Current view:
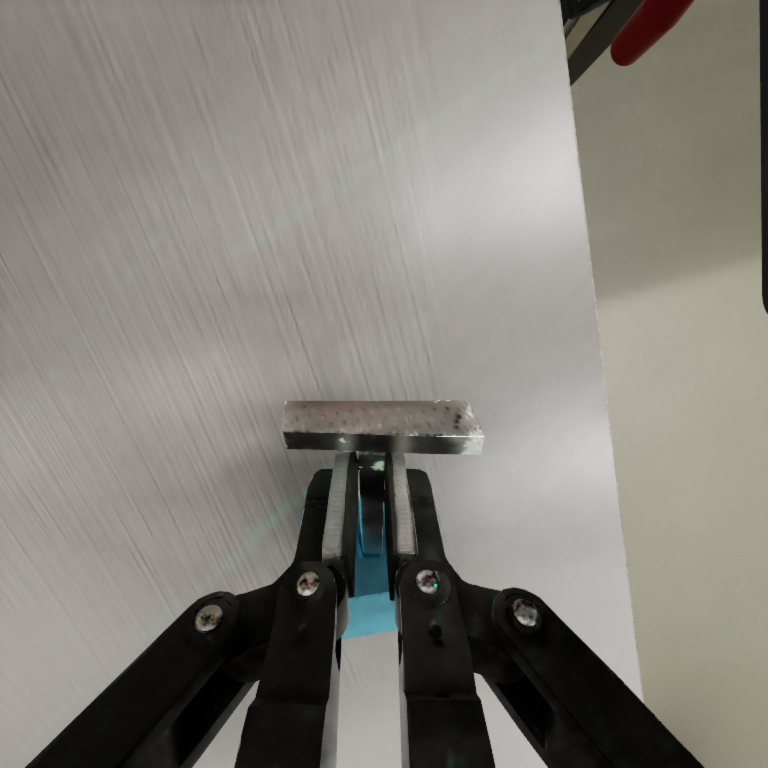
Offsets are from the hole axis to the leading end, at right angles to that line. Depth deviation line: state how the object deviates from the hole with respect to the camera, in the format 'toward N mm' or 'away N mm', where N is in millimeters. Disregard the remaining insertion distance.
toward 3.3 mm
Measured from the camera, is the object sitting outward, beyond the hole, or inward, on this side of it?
Inward
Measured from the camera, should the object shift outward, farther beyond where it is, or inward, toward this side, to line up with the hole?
Outward
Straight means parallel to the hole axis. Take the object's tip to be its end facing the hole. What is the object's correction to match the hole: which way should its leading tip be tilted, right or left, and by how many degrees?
Right, 6 degrees
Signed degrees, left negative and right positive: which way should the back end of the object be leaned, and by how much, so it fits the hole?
-6°
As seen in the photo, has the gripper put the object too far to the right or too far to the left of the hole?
It has put it too far to the right.
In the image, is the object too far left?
No
